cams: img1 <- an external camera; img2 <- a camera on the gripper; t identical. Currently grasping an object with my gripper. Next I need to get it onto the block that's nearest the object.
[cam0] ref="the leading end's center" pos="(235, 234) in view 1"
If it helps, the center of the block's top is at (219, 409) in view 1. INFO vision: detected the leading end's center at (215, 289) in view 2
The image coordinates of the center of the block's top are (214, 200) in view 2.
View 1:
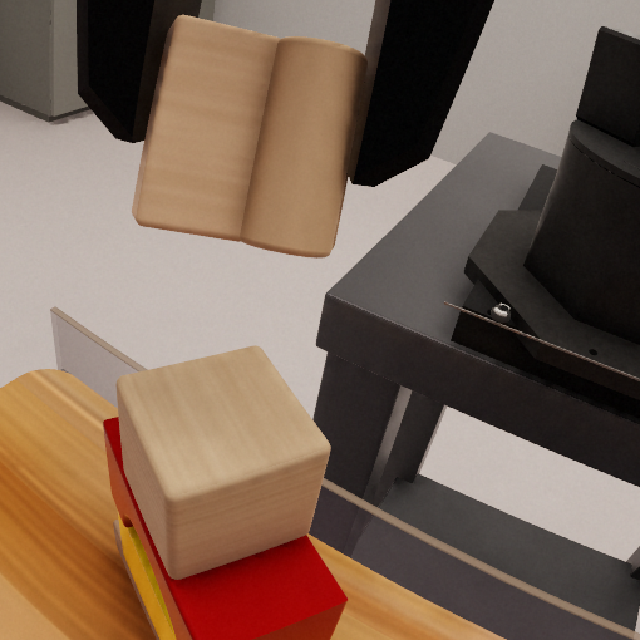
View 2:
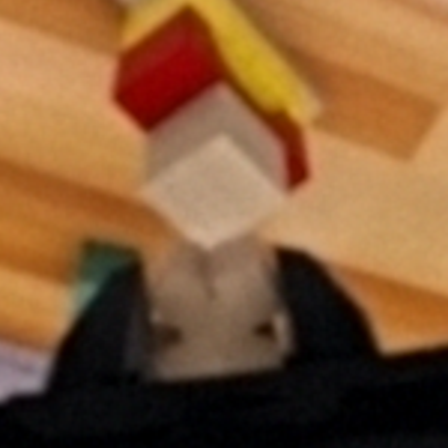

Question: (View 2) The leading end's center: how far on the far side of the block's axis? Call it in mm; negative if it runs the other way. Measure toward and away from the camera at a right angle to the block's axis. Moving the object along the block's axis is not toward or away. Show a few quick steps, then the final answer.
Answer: View 2: leading end at (215, 289), block at (214, 200)
View 1: leading end at (235, 234), block at (219, 409)
Let g be the gap along the axis, d the offset away from view 2's camera, and s the offset to the right in view 2
s ≈ -0.1 mm
In view 2 it looks 20.8 mm out along the axis: 0.61 g + 0.79 d = 20.8
In view 1 it looks 24.1 mm out along the axis: 0.69 g - 0.71 d - 0.16 s = 24.1
Solving: g = 34.5 mm, d = -0.3 mm
Answer: -0.3
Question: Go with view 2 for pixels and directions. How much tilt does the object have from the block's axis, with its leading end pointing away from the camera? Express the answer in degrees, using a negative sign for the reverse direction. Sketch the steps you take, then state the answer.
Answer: Leading end at (215, 289)
20 mm back along its center line: (215, 320)
If it were straight, that would be at (216, 354)
The difference has a component of 27.6 px nearer to the camera
At about 3.18 px/mm, that's 27.6 / 3.18 = 8.7 mm
Its rear end leans asin(8.7 / 20) = 26° that way, so its leading end points further from the camera
Answer: +26
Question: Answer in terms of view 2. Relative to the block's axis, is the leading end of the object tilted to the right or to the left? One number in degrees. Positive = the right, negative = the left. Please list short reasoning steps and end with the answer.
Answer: Leading end at (215, 289)
20 mm back along its center line: (215, 320)
If it were straight, that would be at (216, 354)
The difference has a component of 0.8 px to the left
At about 4.74 px/mm, that's 0.8 / 4.74 = 0.2 mm
Its rear end leans asin(0.2 / 20) = 1° that way, so its leading end points to the right
Answer: +1
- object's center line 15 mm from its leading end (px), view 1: (255, 128)
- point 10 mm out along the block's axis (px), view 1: (223, 366)
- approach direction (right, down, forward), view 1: [-0.14, 0.86, 0.50]
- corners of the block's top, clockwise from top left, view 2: (137, 195), (223, 135), (291, 204), (207, 257)
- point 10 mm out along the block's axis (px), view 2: (215, 224)
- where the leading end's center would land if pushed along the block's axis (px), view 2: (214, 199)
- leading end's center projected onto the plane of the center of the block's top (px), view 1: (219, 407)
